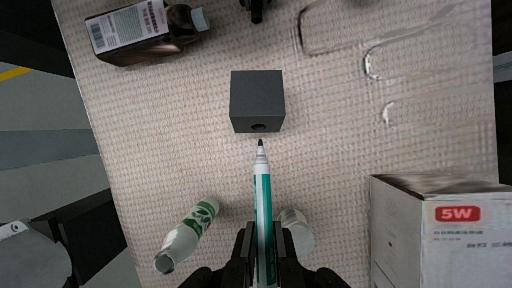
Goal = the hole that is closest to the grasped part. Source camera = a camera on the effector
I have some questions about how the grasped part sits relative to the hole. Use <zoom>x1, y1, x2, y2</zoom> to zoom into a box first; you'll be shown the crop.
<zoom>180, 80, 290, 190</zoom>
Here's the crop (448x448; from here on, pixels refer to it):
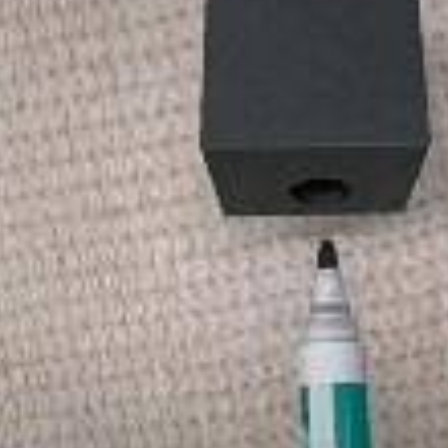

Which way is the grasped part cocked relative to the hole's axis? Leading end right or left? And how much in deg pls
left, 1°

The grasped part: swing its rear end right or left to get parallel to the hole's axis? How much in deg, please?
left, 1°

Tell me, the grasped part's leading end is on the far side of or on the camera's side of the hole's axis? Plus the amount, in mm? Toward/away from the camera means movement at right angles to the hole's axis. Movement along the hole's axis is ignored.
Can't tell exactly from this view: probably between 9.0 mm to the camera's side and 2.0 mm to the far side. A closer look or another angle would help.

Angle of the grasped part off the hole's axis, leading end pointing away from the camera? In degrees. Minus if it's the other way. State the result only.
-2
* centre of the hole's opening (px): (320, 192)
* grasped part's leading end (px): (326, 239)
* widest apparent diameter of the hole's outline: 62 px
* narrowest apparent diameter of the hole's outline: 26 px
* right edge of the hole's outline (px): (351, 191)
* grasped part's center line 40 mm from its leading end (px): (334, 404)
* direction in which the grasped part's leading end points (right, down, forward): [-0.04, -0.96, 0.29]
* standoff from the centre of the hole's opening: 16.0 mm
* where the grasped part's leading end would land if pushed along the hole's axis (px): (324, 181)
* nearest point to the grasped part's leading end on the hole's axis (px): (322, 248)
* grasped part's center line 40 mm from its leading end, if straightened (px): (331, 404)
